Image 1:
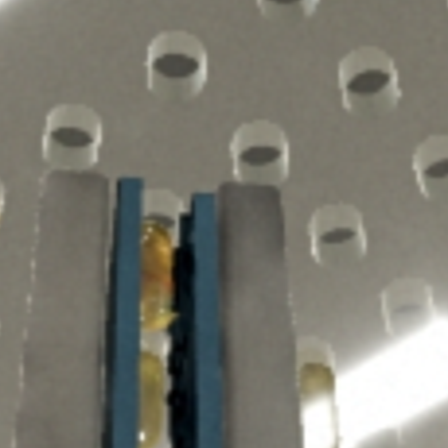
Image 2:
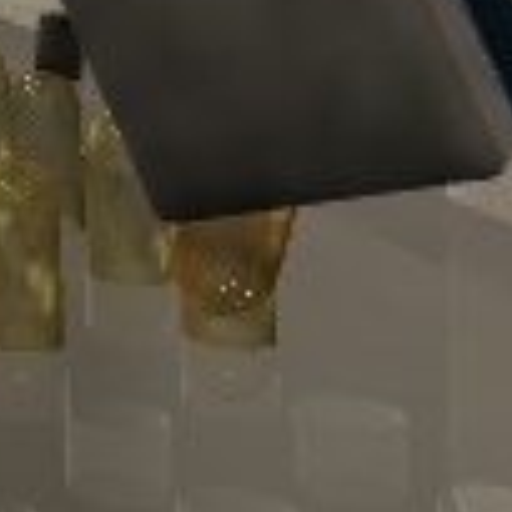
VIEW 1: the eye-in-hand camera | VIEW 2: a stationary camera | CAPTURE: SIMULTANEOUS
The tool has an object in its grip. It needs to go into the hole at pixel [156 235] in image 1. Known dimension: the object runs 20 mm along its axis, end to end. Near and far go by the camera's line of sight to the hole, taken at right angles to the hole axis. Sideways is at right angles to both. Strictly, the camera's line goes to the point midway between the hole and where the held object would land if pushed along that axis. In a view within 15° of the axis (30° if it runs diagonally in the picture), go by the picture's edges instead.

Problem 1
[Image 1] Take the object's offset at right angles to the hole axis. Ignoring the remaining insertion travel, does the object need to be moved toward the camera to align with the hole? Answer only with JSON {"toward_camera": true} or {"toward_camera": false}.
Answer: {"toward_camera": false}
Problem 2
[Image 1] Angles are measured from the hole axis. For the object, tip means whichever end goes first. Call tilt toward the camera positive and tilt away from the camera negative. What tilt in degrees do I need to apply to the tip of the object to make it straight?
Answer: +14°
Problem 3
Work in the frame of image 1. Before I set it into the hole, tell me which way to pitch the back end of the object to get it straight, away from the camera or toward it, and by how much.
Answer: Away from the camera by 14°
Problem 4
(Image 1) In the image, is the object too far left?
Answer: Yes
